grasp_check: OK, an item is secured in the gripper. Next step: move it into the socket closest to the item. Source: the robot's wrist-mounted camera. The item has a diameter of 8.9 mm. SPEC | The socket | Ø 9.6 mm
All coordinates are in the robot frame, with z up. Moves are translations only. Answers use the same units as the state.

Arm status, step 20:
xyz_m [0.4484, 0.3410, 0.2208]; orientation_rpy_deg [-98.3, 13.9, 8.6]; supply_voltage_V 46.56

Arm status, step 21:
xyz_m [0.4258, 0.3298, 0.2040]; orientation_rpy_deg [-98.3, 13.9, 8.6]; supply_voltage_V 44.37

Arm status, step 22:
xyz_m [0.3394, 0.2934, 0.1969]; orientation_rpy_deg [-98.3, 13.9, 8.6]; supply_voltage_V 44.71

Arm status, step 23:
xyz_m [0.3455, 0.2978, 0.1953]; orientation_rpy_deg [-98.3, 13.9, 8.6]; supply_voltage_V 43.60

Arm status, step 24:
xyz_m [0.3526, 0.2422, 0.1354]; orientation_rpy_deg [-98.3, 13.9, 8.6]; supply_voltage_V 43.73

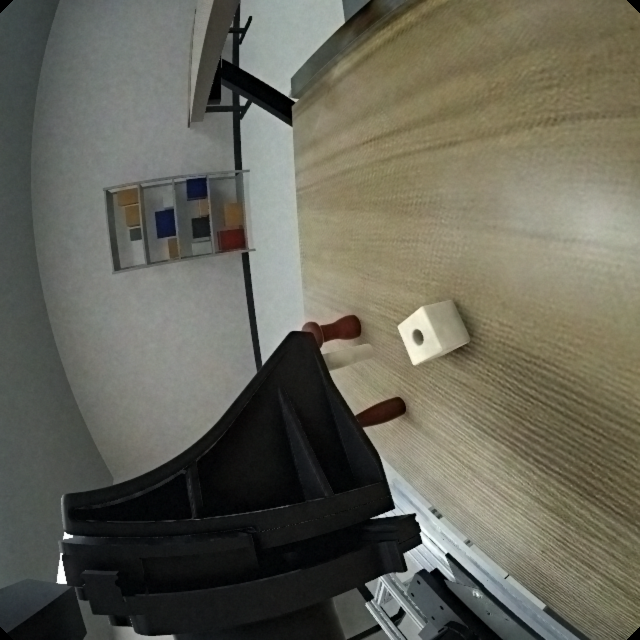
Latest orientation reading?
[-98.3, 13.9, 8.6]
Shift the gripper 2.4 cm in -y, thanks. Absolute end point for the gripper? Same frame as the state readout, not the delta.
[0.3526, 0.2182, 0.1354]
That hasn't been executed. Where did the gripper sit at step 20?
[0.4484, 0.3410, 0.2208]
